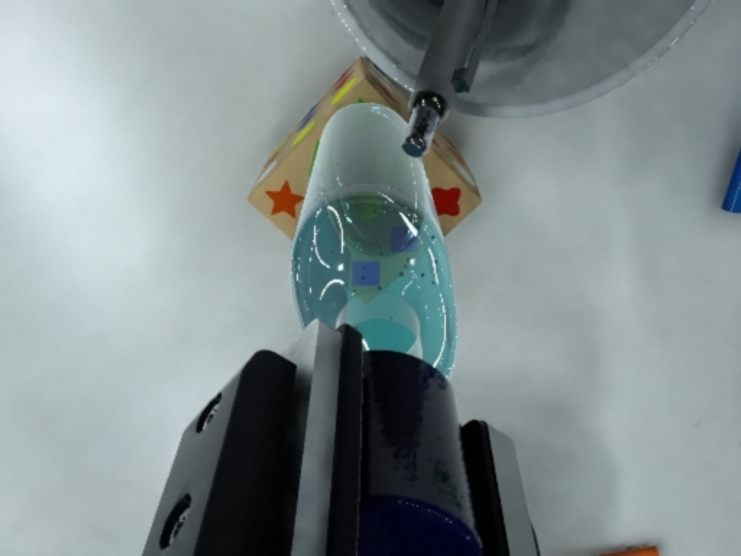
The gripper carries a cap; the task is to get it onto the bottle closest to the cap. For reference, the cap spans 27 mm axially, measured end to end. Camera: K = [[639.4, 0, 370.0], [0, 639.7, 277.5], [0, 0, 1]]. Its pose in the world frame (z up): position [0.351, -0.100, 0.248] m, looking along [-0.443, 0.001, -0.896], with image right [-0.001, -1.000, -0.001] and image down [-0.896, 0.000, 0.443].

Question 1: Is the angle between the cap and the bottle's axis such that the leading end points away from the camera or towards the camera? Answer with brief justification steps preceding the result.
Leading end at (378, 410)
20 mm back along its center line: (379, 524)
If it were straight, that would be at (379, 512)
The difference has a component of 12.4 px away from the camera
At about 5.89 px/mm, that's 12.4 / 5.89 = 2.1 mm
Its rear end leans asin(2.1 / 20) = 6° that way, so its leading end points towards the camera
=> Towards
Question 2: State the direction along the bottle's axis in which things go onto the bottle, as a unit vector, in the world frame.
[0.00, 0.00, -1.00]
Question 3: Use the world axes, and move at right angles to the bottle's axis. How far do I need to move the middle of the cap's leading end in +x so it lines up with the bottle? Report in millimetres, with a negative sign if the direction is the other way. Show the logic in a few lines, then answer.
Move right ≈ 0.0 mm, along [0.02, -1.00, 0.00]
Move away from the camera ≈ -0.3 mm, along [-1.00, -0.02, 0.00]
x: 0.0 × 0.02 + -0.3 × -1.0 = 0.3 mm
=> 0.3
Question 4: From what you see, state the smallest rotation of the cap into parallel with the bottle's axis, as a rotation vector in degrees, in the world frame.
[0, 6, 0]
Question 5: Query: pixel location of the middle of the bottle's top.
(377, 328)
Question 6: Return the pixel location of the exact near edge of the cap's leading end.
(377, 348)
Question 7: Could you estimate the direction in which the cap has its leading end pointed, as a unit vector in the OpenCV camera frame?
[0.00, -0.54, 0.84]
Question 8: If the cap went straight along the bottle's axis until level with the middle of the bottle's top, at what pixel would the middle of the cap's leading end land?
(376, 329)
